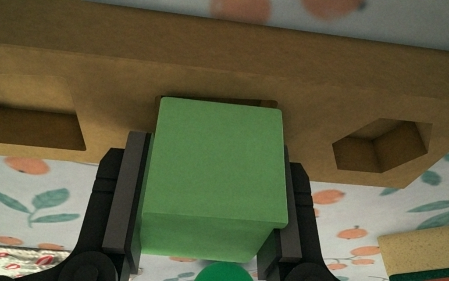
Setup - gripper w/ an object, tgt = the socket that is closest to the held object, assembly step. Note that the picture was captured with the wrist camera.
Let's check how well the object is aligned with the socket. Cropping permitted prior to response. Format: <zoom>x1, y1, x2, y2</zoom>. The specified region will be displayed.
<zoom>70, 41, 310, 281</zoom>
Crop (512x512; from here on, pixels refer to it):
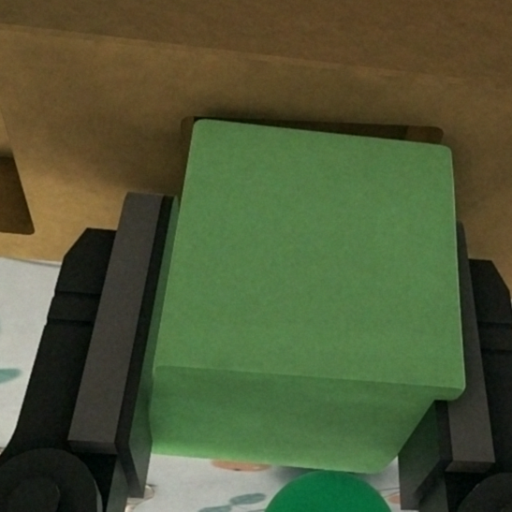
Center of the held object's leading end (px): [302, 196]
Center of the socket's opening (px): [300, 194]
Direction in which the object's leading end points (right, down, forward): [0.01, -0.82, 0.58]
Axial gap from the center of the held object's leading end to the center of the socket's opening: 2 mm
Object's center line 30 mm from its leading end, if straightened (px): [296, 368]
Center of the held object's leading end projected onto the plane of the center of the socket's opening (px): [302, 188]
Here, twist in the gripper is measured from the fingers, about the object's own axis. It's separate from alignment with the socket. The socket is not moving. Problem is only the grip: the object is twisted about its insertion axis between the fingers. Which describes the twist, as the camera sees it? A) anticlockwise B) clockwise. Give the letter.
B
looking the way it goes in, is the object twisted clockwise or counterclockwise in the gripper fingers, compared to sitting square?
clockwise
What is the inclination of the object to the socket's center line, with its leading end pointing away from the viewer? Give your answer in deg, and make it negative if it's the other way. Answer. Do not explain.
-1
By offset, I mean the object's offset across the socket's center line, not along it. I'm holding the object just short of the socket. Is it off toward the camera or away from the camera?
It's off toward the camera.
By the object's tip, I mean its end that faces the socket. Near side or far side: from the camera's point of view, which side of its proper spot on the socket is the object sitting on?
Near side
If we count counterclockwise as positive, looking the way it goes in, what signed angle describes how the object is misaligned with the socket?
-5°
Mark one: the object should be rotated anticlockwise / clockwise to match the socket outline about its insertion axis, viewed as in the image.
anticlockwise
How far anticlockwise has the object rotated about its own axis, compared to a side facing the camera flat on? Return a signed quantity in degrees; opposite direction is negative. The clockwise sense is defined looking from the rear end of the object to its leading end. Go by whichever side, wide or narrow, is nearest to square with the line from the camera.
-11
